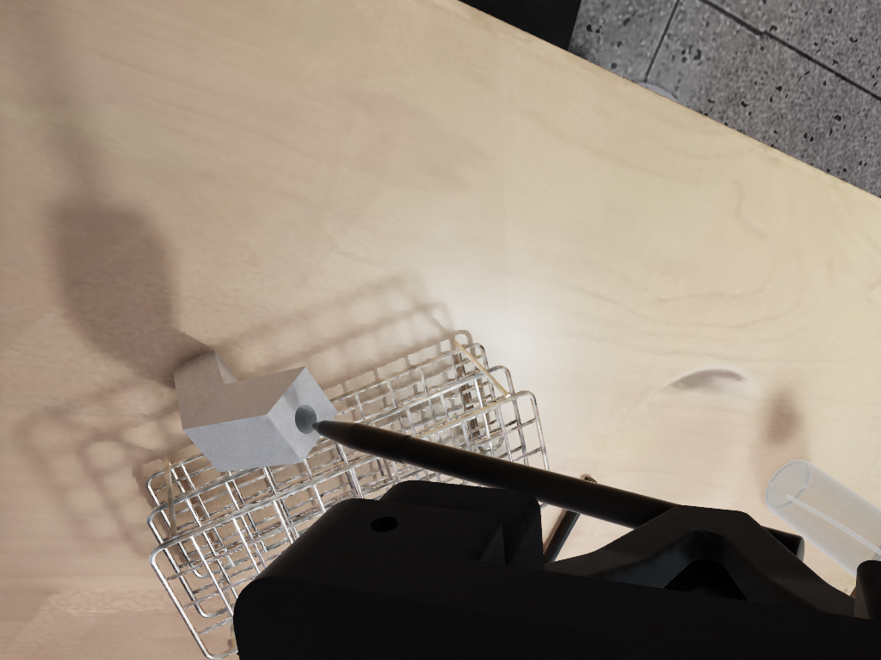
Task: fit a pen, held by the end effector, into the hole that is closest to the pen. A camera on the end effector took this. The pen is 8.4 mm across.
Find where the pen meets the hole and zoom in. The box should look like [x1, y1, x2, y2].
[290, 380, 400, 490]
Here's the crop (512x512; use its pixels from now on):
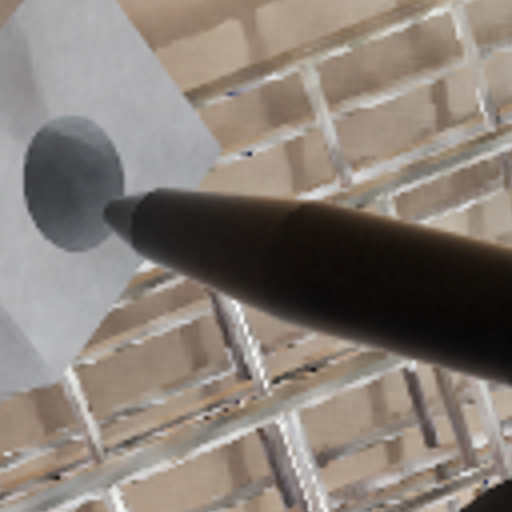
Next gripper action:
Swing the pen's tail end 16° up in the image and 5° away from the camera, pivoting on its leading end. Shift the pen 2 mm up in the image and 1 mm away from the camera. Then push it straight in.
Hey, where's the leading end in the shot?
(111, 212)
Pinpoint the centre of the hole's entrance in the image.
(74, 183)
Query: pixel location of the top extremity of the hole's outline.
(64, 114)
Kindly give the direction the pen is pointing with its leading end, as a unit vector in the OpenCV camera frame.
[-0.76, -0.09, 0.64]
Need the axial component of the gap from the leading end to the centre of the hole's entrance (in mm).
4
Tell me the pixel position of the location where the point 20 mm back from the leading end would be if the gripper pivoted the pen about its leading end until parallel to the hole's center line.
(324, 178)
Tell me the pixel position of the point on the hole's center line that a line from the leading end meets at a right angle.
(115, 176)
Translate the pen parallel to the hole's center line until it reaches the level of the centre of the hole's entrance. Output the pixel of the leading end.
(70, 218)
